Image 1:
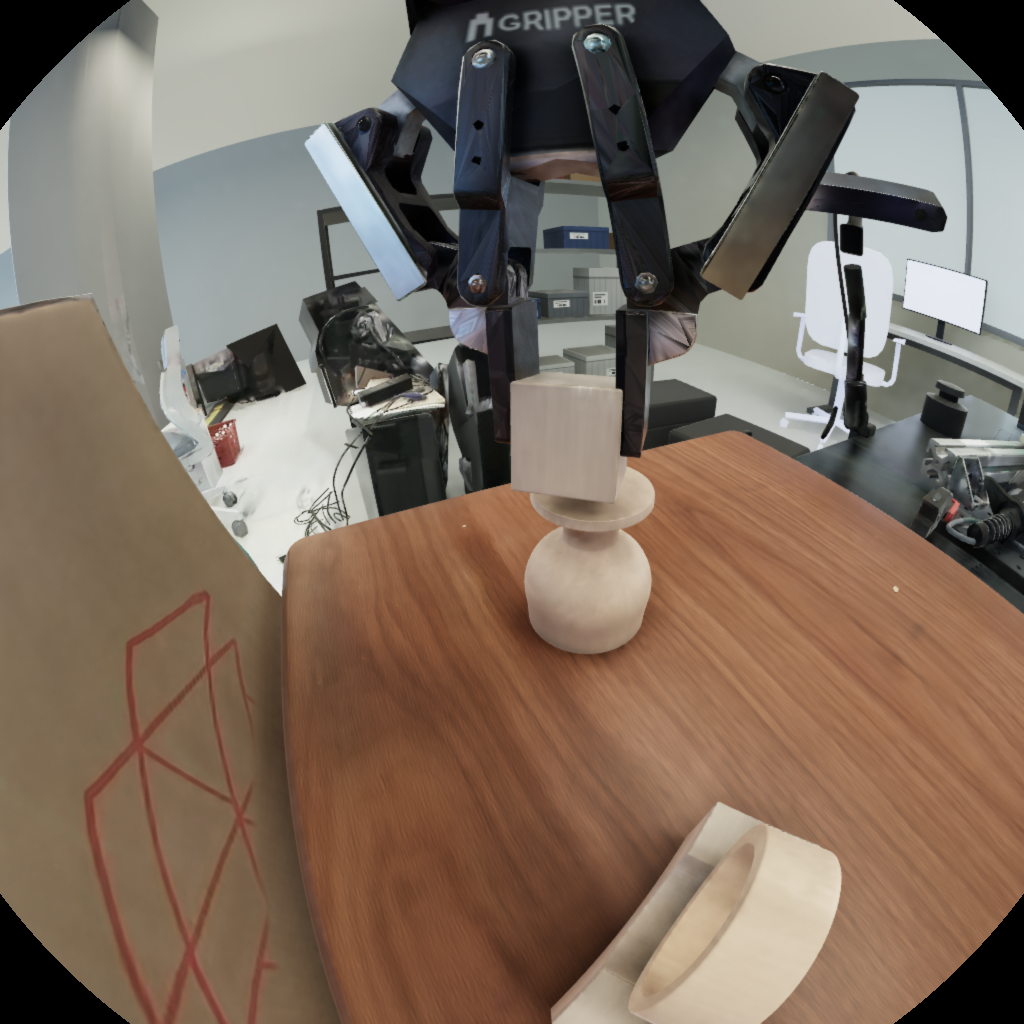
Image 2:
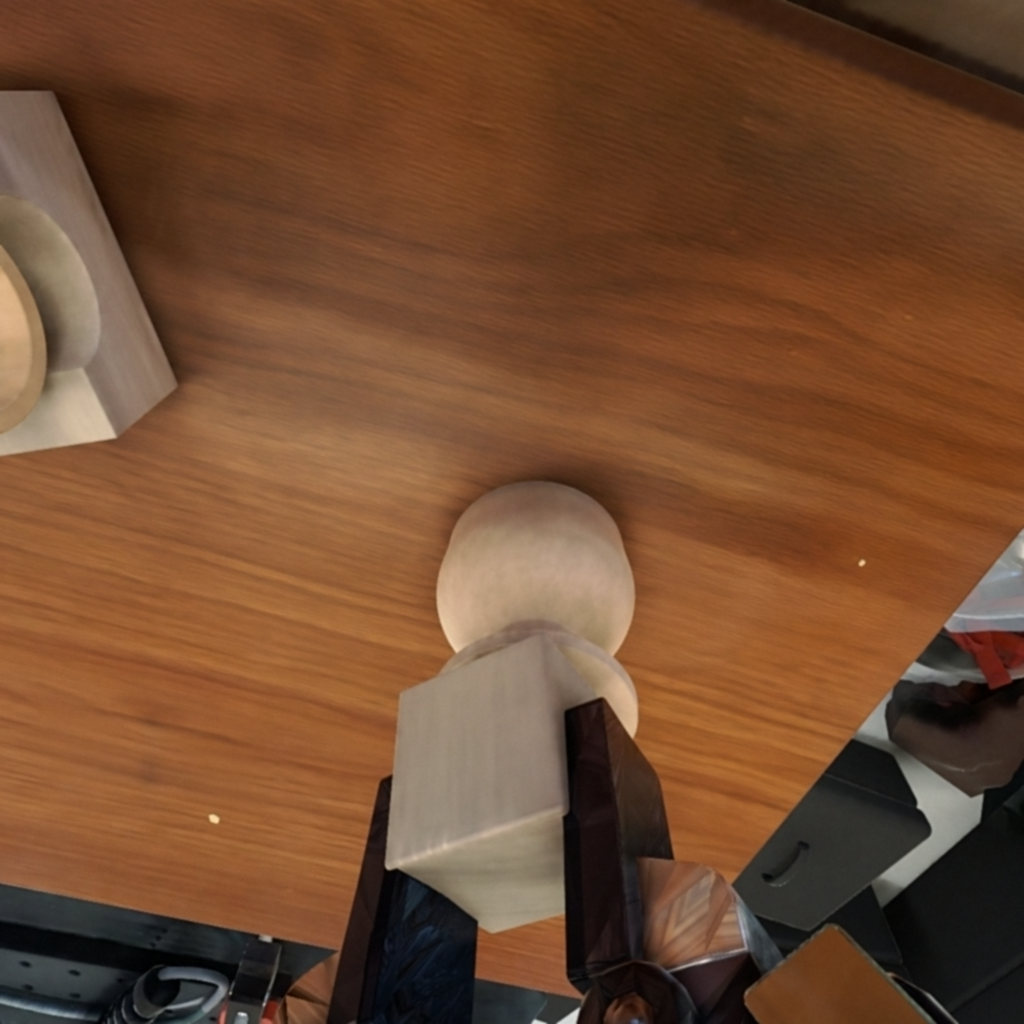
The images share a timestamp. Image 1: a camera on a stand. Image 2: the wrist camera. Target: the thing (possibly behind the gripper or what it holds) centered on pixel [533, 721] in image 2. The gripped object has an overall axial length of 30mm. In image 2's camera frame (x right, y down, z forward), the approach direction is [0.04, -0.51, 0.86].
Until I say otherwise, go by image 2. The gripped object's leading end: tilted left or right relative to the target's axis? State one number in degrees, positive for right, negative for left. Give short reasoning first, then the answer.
Leading end at [512, 705]
20 mm back along its center line: [516, 815]
If it were straight, that would be at [507, 804]
The difference has a component of 9.9 px right
At about 6.6 px/mm, that's 9.9 / 6.6 = 1.5 mm
Its tail end leans asin(1.5 / 20) = 4° that way, so its leading end points left
So: -4
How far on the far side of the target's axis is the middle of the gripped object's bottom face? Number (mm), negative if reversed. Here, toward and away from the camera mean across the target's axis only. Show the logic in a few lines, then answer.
Image 2: leading end at [512, 705], target at [533, 721]
Image 1: leading end at [572, 480], target at [592, 486]
Let g be the gap along the axis, d the offset away from image 2's camera, and s the offset to the right in image 2
s ≈ -4.0 mm
In image 2 it looks -2.7 mm out along the axis: 0.74 g + 0.67 d + 0.01 s = -2.7
In image 1 it looks -5.9 mm across the axis (right is positive): 0.65 d - 0.76 s = -5.9
Solving: g = 8.9 mm, d = -13.8 mm
So: -13.8
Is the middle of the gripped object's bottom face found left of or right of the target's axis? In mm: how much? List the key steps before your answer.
Leading end at [512, 705], target at [533, 721]
Gap along the axis ≈ 8.9 mm
Pushed straight on, it lands at [514, 669]
Its miss has a component of 20.8 px left
Scale that way ≈ 5.25 px/mm
Offset = 20.8 / 5.25 = 4.0 mm
So: Left, 4.0 mm
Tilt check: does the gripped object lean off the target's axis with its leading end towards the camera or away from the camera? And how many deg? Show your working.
Leading end at [512, 705]
20 mm back along its center line: [516, 815]
If it were straight, that would be at [507, 804]
The difference has a component of 11.8 px away from the camera
At about 4.22 px/mm, that's 11.8 / 4.22 = 2.8 mm
Its tail end leans asin(2.8 / 20) = 8° that way, so its leading end points towards the camera
So: Towards, 8°
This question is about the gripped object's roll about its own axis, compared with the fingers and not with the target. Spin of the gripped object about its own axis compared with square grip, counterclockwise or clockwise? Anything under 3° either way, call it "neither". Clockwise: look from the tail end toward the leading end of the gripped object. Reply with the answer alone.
neither
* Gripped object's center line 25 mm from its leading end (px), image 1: [577, 395]
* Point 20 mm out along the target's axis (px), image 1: [594, 429]
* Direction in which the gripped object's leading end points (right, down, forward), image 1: [-0.01, 0.91, 0.41]
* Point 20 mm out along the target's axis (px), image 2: [531, 811]
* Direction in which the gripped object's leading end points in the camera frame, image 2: [-0.04, -0.63, 0.78]
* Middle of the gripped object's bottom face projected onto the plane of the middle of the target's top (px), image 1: [572, 506]
